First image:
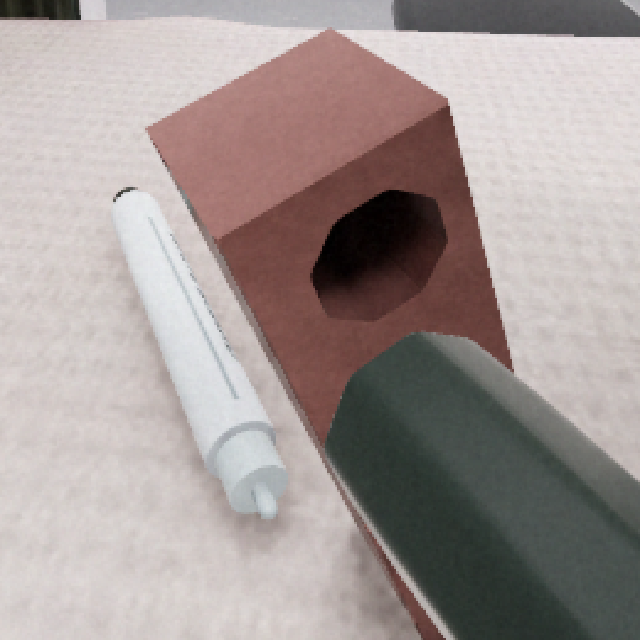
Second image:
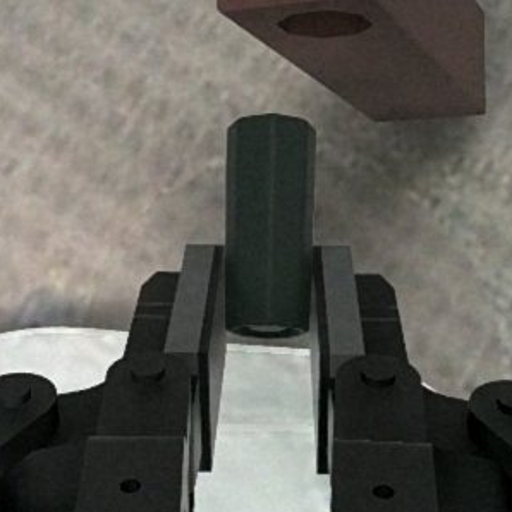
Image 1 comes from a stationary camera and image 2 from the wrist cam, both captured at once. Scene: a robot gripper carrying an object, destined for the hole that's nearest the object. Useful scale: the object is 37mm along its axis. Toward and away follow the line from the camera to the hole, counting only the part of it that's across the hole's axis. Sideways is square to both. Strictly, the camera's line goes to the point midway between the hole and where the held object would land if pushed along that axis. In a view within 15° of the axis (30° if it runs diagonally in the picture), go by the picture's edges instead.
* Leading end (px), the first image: (410, 417)
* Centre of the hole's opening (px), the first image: (381, 258)
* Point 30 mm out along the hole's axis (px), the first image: (601, 488)
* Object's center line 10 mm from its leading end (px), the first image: (493, 508)
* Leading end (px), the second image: (271, 129)
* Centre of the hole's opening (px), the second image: (324, 24)
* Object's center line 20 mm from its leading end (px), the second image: (269, 237)
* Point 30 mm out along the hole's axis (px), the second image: (323, 189)
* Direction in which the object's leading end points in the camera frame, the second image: [0.03, -0.95, 0.30]
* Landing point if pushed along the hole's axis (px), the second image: (272, 24)
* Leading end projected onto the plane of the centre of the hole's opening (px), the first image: (304, 277)
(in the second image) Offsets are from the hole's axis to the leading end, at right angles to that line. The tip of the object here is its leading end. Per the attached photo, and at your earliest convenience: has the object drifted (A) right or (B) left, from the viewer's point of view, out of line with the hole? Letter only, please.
B
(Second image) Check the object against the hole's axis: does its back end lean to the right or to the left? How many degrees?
0.2° left
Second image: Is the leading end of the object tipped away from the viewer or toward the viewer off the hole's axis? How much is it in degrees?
9.2° away
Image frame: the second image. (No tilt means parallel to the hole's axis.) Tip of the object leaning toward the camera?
No
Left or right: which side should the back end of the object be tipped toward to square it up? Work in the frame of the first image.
Left
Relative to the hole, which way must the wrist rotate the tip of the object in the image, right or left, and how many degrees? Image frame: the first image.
Right, 4.8 degrees
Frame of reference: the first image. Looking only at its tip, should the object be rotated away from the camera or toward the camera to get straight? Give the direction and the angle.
Toward the camera, 7.8°
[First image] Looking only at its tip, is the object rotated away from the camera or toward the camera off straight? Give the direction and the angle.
Away from the camera, 7.8°
